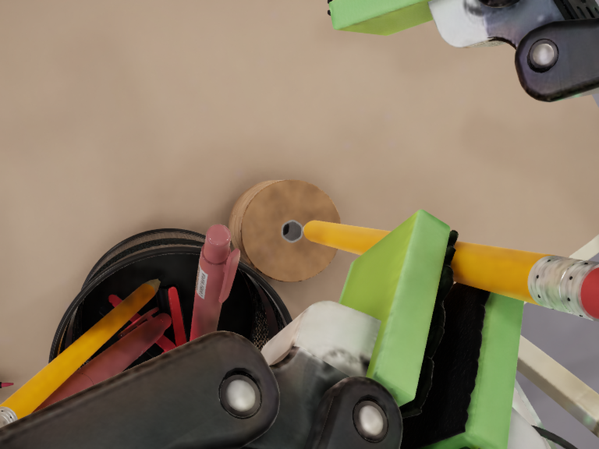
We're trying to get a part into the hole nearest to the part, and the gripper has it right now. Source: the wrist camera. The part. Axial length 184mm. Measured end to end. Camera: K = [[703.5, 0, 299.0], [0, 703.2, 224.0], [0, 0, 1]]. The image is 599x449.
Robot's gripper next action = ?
Shift the part 3 mm right and 3 mm toward the bottom of the picture. Then guide it straight in.
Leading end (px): [302, 228]
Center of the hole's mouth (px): [292, 231]
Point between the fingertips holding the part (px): [436, 268]
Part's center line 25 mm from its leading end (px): [318, 231]
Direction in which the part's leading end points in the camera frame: [-0.20, -0.04, 0.98]
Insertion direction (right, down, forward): [-0.21, -0.05, 0.98]
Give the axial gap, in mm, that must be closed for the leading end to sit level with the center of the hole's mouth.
Unclear when looking along the axis: about 27 to 57 mm. A look from the side would settle it.
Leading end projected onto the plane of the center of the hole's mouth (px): [285, 223]
